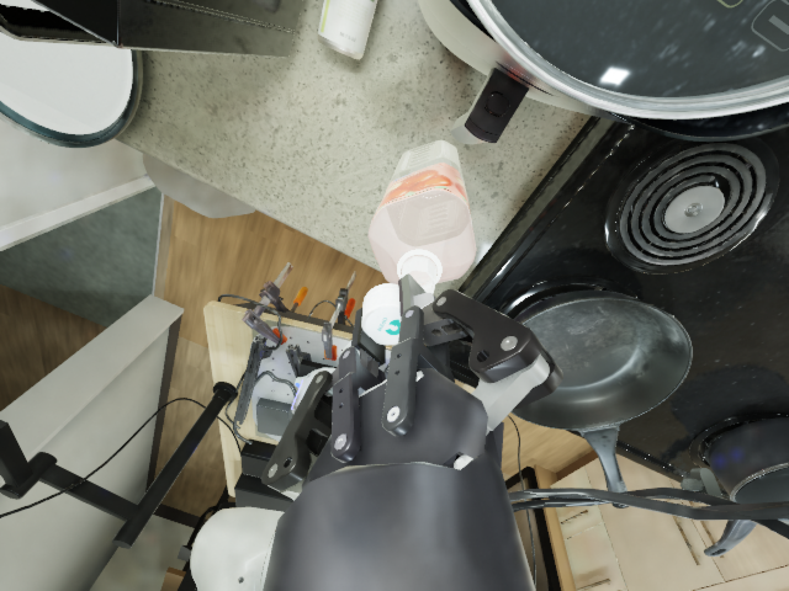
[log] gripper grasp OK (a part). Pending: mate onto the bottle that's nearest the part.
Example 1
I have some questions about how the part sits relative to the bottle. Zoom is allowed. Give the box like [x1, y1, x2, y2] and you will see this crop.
[330, 210, 460, 340]
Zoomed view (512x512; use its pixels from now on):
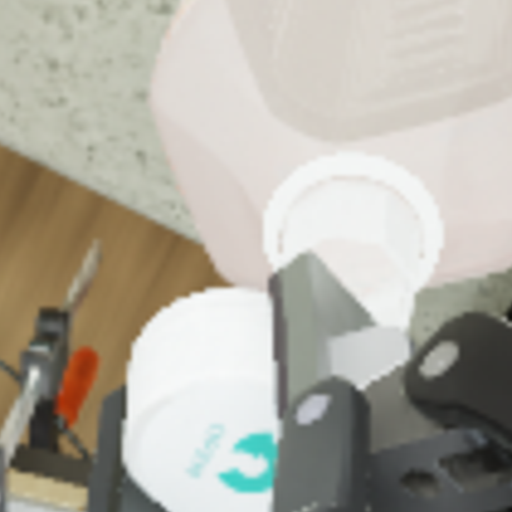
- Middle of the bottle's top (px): [344, 292]
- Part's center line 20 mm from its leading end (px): [231, 449]
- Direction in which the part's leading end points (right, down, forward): [-0.02, -0.54, 0.84]
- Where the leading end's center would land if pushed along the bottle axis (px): [250, 289]
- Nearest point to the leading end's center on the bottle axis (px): [333, 376]

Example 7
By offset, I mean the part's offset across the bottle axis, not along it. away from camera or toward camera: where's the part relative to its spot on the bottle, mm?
away from camera, 3 mm

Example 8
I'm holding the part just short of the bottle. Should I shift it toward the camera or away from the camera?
I should shift it toward the camera.

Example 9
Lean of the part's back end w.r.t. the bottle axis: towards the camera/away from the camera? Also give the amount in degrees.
Towards, 2.3°

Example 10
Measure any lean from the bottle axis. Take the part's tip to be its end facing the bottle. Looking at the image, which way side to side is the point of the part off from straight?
Left
